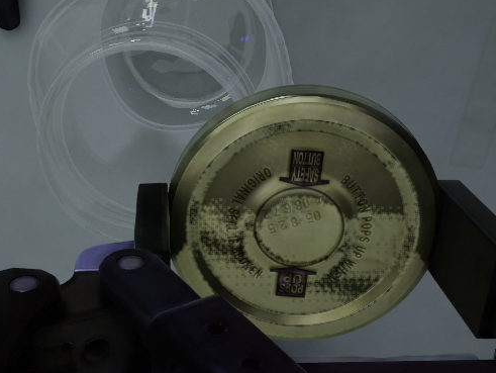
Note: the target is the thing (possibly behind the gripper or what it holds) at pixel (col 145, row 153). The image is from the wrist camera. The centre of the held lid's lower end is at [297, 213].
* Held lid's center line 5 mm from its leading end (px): [298, 221]
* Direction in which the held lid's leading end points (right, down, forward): [0.10, -0.42, 0.90]
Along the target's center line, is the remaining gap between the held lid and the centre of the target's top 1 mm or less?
No
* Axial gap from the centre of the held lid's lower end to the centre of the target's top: 6 mm
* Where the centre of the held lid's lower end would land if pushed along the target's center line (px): [295, 203]
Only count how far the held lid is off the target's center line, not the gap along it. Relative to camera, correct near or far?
Near
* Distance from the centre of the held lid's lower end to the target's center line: 41 mm
